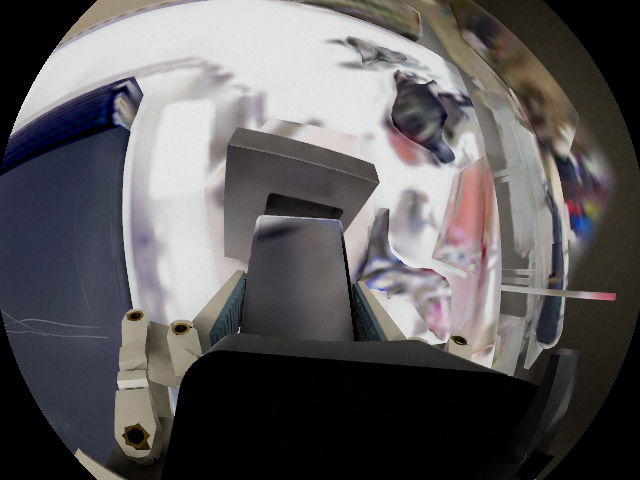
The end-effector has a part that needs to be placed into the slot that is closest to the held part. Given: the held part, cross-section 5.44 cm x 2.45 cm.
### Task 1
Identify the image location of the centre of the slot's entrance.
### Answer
[303, 212]

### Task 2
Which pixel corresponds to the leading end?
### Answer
[298, 228]

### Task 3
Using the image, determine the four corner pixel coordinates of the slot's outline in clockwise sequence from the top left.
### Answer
[269, 192], [345, 209], [331, 230], [263, 216]

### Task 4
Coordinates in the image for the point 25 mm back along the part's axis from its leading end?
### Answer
[298, 259]

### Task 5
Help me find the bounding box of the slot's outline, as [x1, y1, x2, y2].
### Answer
[263, 192, 345, 230]

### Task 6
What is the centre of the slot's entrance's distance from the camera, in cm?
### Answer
16.4 cm

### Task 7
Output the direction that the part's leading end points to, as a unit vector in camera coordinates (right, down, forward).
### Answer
[-0.05, -0.76, 0.64]

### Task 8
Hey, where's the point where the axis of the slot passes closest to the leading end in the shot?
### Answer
[302, 231]

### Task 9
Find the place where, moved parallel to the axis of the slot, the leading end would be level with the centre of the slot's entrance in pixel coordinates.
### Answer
[299, 209]

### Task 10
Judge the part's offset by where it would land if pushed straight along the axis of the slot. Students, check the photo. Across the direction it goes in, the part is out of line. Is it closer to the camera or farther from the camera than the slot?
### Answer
Closer

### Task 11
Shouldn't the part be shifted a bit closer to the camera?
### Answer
No

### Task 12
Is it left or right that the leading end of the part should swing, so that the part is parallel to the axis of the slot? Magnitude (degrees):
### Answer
1° right

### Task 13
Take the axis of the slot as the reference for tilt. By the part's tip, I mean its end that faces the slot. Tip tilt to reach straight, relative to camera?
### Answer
5° toward the camera.

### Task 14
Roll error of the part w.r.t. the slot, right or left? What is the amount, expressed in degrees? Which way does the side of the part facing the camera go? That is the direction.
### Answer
12° left

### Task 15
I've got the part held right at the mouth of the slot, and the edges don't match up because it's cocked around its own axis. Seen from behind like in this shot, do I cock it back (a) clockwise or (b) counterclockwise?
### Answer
a

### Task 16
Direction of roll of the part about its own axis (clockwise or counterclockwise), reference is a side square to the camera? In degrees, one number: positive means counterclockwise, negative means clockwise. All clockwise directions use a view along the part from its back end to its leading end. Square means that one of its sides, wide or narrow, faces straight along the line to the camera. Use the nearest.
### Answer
-3

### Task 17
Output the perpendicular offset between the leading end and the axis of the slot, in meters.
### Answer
0.004
